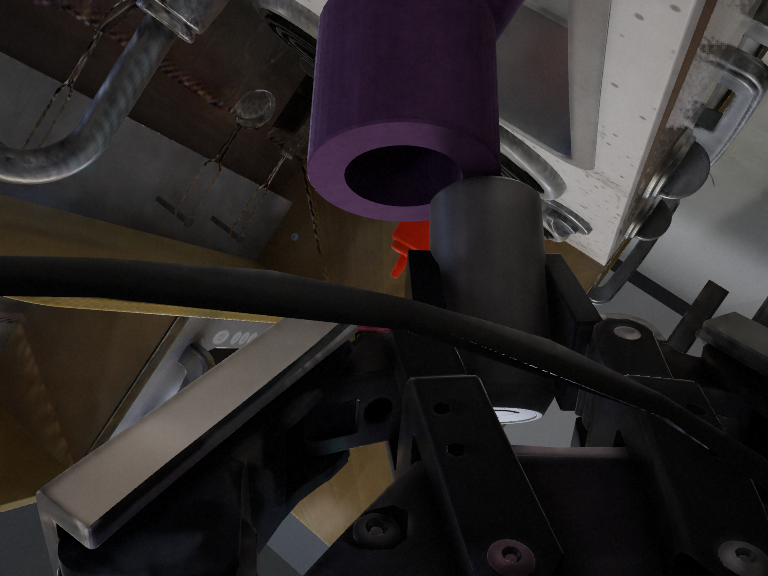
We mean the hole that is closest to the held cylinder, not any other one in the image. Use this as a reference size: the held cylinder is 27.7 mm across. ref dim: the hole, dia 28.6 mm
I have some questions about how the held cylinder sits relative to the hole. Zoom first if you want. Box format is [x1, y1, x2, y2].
[300, 40, 740, 480]
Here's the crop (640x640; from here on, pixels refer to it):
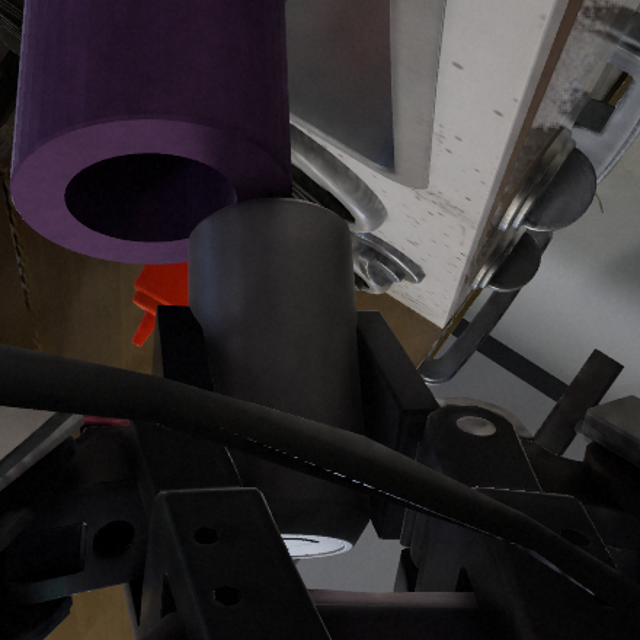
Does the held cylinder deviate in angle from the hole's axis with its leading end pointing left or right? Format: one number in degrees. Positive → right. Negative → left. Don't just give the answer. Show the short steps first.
Leading end at (268, 231)
30 mm back along its center line: (274, 396)
If it were straight, that would be at (273, 395)
The difference has a component of 1.4 px right
At about 6.24 px/mm, that's 1.4 / 6.24 = 0.2 mm
Its rear end leans asin(0.2 / 30) = 0° that way
Answer: 0
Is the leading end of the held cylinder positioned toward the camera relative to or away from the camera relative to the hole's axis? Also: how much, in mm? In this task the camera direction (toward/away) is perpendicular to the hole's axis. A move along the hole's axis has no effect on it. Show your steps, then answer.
Leading end at (268, 231), hole at (150, 201)
Gap along the axis ≈ 1.3 mm
Pushed straight in, it lands at (268, 225)
Its miss has a component of 26.2 px away from the camera
Scale that way ≈ 2.97 px/mm
Offset = 26.2 / 2.97 = 8.8 mm
Answer: 8.8 mm away
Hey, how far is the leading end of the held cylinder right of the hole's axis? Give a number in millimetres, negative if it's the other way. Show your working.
Leading end at (268, 231), hole at (150, 201)
Gap along the axis ≈ 1.3 mm
Pushed straight in, it lands at (268, 225)
Its miss has a component of 117.8 px right
Scale that way ≈ 5.91 px/mm
Offset = 117.8 / 5.91 = 19.9 mm
Answer: 19.9
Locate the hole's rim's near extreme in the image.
(144, 153)
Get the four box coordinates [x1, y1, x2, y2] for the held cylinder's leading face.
[190, 191, 348, 266]
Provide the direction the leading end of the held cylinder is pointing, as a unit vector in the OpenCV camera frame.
[0.02, -0.94, 0.35]
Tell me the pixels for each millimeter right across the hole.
6.0
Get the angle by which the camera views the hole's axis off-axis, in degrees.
59
